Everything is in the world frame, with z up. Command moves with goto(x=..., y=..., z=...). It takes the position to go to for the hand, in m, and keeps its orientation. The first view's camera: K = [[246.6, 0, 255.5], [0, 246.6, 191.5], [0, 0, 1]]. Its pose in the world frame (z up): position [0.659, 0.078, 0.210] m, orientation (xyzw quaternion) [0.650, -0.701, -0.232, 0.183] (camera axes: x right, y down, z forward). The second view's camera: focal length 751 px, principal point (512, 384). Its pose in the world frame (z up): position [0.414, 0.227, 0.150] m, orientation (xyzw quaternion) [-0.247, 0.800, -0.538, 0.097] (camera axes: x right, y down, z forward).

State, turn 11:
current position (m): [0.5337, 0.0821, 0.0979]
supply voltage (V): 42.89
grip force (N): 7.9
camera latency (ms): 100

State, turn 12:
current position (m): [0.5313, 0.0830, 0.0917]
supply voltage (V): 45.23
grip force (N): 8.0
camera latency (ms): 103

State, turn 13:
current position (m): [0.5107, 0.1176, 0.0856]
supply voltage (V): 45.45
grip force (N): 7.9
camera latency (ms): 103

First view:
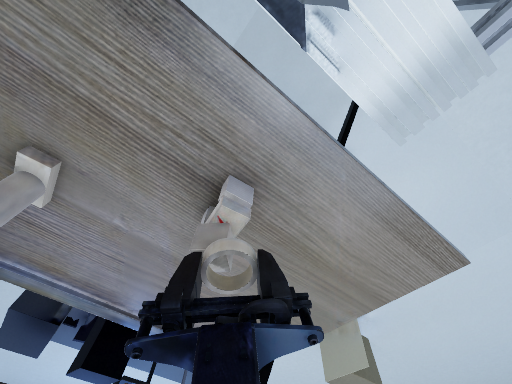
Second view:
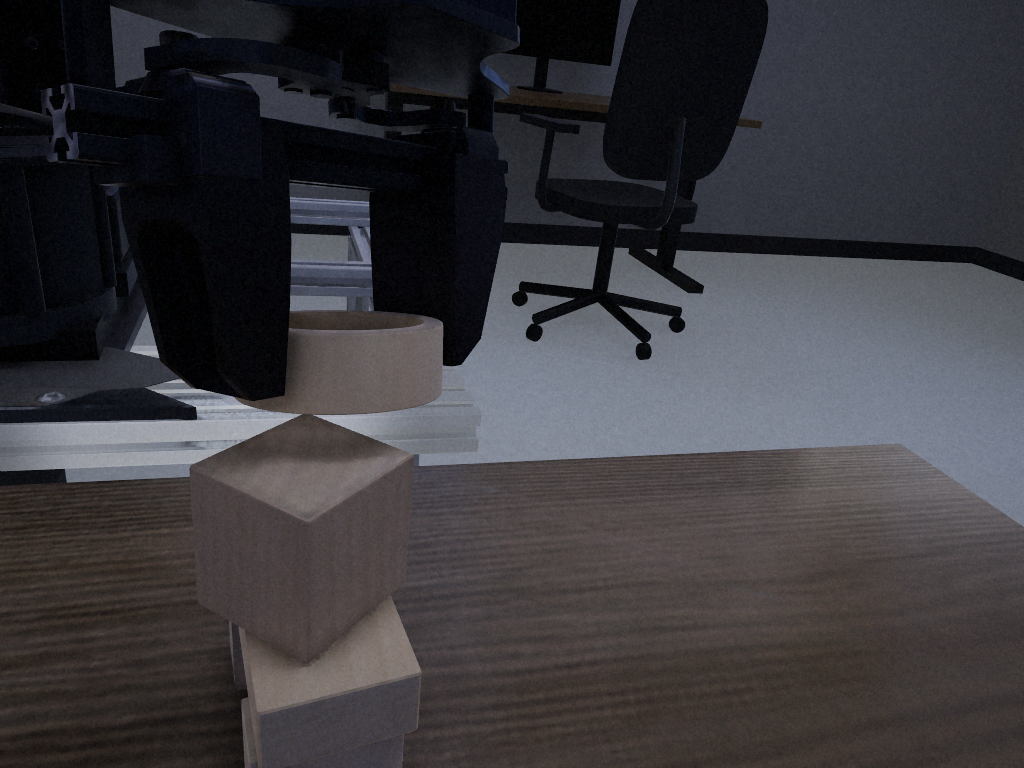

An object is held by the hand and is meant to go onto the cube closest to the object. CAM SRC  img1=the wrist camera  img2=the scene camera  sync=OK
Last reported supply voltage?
45.45 V
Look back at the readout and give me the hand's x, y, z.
[0.5107, 0.1176, 0.0856]
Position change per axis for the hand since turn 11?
[-0.0230, 0.0355, -0.0123]
